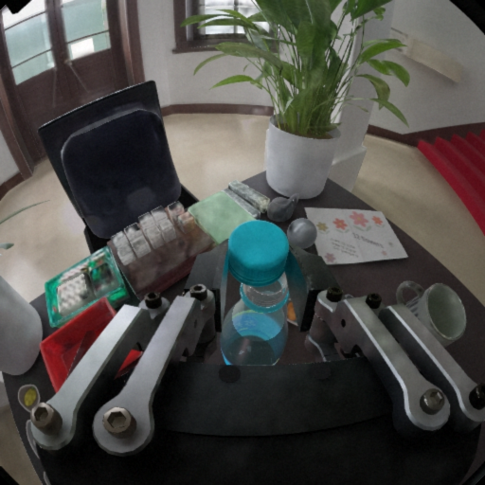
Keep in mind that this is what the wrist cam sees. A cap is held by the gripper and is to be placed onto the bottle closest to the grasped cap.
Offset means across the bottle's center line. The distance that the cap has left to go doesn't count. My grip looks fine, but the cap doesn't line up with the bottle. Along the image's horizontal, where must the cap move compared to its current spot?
To the right of it.
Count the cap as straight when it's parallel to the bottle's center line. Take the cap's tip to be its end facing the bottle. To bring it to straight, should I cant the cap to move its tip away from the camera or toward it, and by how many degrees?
Tip toward the camera, 3°
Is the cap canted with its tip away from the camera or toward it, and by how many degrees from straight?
Tip away from the camera, 3°
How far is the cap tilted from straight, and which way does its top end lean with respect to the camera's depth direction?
3 degrees, top end toward the camera
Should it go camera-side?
Yes.
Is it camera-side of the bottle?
No.
